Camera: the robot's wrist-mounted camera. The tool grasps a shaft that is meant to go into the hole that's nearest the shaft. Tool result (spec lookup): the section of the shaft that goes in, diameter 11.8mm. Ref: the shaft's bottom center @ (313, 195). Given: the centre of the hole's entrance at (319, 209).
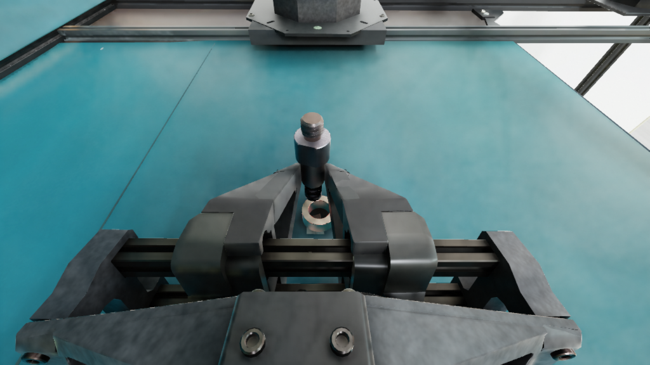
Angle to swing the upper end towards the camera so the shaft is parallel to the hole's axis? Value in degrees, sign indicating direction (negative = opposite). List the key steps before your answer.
If it were straight, the shaft would be seen about 36° from end-on
It's seen about 35° from end-on
Its upper end leans 36 - 35 = 1° closer to the camera, so its bottom points farther from the camera
Final answer: -1

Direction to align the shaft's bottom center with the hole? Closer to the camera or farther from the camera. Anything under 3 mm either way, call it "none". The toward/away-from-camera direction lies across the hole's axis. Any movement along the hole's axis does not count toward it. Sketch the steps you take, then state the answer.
Bottom at (313, 195), hole at (319, 209)
Gap along the axis ≈ 5.5 mm
Pushed straight in, it lands at (313, 200)
Its miss has a component of 9.3 px farther from the camera
Scale that way ≈ 1.15 px/mm
Offset = 9.3 / 1.15 = 8.1 mm
Final answer: closer
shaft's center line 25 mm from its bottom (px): (313, 172)
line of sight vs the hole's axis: 33°
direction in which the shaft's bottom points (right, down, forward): [-0.03, 0.62, 0.78]
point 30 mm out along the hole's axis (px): (318, 182)
